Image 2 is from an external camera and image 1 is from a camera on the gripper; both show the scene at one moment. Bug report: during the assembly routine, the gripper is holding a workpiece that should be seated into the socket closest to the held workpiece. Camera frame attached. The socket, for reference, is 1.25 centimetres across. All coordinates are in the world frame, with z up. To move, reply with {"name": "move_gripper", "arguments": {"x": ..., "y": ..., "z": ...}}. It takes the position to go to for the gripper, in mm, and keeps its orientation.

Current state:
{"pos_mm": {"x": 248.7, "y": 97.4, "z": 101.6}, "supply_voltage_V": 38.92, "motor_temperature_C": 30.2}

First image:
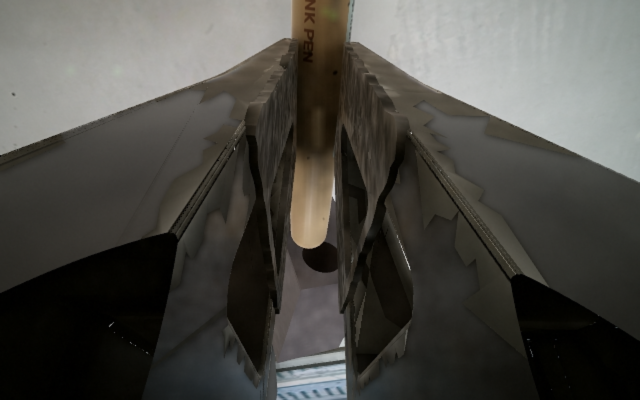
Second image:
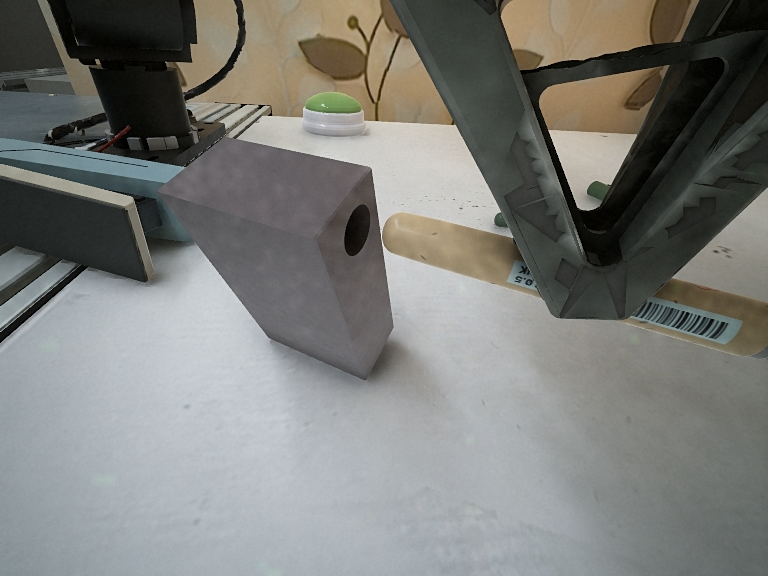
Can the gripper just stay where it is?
{"name": "move_gripper", "arguments": {"x": 248.7, "y": 97.4, "z": 101.6}}
